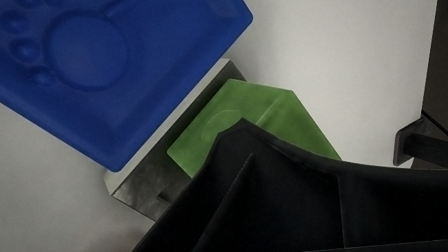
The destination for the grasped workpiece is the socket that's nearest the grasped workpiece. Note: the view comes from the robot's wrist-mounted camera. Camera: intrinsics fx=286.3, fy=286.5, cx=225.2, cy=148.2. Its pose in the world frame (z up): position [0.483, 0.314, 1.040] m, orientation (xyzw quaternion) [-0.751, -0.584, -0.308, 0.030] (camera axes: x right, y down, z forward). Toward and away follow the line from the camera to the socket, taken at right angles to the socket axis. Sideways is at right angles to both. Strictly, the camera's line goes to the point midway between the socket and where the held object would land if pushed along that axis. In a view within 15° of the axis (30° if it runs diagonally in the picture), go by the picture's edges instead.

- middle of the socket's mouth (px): (216, 184)
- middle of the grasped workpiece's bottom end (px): (227, 142)
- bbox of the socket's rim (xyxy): [155, 124, 265, 236]
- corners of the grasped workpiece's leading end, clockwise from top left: (229, 76), (278, 134), (225, 198), (164, 151)
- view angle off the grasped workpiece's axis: 34 degrees
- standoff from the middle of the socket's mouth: 4.2 mm
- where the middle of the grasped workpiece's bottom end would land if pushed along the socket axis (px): (223, 139)

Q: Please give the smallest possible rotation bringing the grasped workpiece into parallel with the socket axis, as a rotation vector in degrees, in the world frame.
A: [-1, 1, 0]

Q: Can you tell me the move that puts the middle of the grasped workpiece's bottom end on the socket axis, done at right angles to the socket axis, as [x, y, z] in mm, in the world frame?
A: [28.0, -10.1, 0.0]

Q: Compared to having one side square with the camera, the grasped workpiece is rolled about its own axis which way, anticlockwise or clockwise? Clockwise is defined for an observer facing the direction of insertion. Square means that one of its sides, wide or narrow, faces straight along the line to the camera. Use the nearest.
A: clockwise

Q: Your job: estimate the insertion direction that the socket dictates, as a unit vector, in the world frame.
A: [0.00, 0.00, -1.00]

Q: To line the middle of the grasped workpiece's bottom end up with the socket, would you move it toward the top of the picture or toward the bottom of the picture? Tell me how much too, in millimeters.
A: down, 25.3 mm

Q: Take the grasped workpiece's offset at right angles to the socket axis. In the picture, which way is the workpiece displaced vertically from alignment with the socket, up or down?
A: Up

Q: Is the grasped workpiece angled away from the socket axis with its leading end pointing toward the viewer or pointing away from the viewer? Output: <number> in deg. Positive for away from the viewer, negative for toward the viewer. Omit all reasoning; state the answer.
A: 2

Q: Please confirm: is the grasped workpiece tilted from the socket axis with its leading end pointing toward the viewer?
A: no

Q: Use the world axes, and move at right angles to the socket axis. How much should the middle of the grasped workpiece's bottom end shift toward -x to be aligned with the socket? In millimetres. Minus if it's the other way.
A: -28.0
